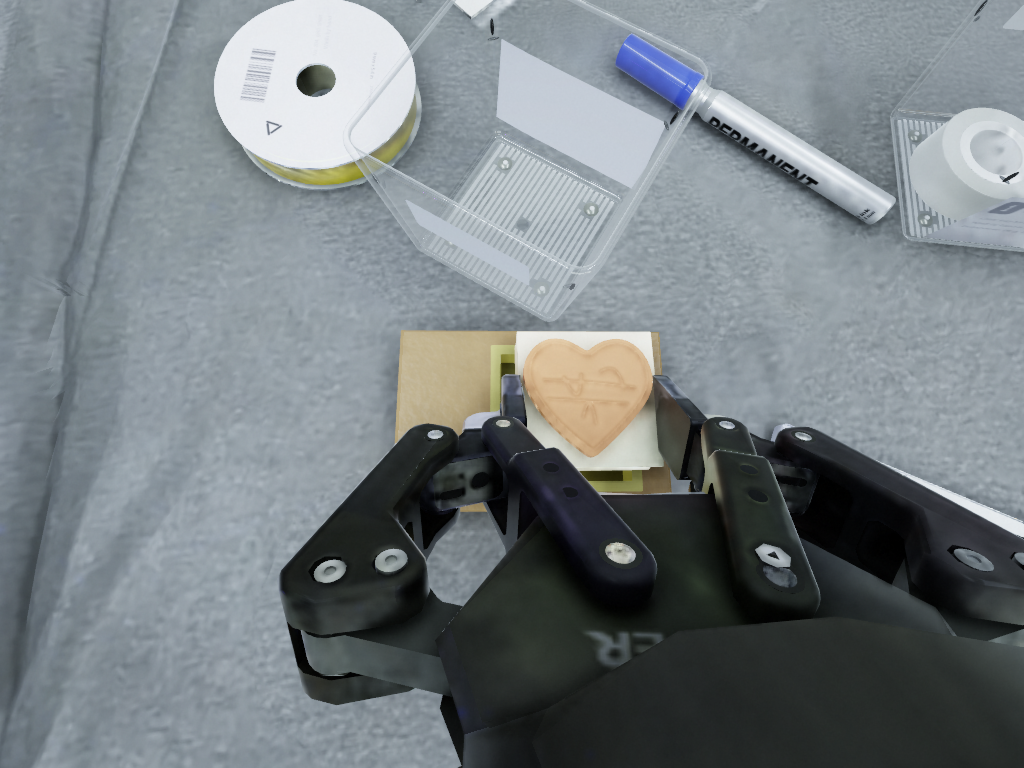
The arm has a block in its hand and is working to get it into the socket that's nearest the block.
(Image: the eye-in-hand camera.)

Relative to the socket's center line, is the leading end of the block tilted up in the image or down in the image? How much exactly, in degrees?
2.1° down

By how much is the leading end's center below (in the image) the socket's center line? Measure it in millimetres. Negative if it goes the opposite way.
-3

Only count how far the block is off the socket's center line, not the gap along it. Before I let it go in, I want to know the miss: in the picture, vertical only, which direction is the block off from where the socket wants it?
Up

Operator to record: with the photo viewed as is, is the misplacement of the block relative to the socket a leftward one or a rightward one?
Rightward
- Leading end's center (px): (579, 406)
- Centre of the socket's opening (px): (564, 415)
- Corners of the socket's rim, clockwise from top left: (500, 354), (624, 354), (632, 481), (500, 481)
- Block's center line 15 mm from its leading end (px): (586, 398)
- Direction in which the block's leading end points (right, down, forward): [-0.04, 0.26, 0.97]
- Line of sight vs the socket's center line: 11.8°

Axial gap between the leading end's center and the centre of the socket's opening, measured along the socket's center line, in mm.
Unclear when looking along the axis: about 0 to 15 mm. A look from the side would help.
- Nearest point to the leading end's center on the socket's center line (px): (565, 415)
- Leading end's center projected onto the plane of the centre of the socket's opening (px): (578, 407)
